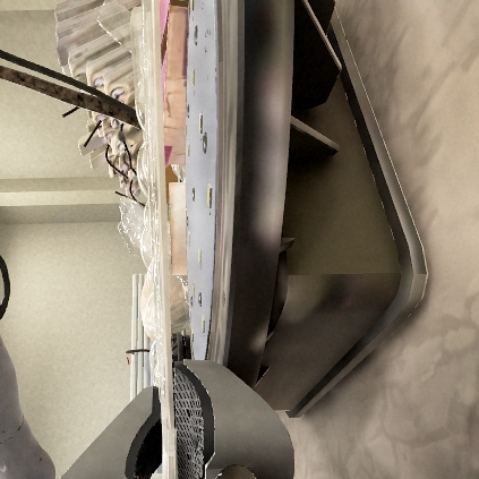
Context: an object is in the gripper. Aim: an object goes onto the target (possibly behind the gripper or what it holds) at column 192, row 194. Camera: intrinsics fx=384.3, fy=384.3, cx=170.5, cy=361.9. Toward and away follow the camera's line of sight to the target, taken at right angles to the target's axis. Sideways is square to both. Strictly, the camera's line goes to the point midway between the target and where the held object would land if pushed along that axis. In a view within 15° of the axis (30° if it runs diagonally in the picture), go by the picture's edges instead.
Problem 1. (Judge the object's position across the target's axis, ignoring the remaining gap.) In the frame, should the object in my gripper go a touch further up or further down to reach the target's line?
up

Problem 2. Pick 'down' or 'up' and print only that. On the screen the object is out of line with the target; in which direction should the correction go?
up
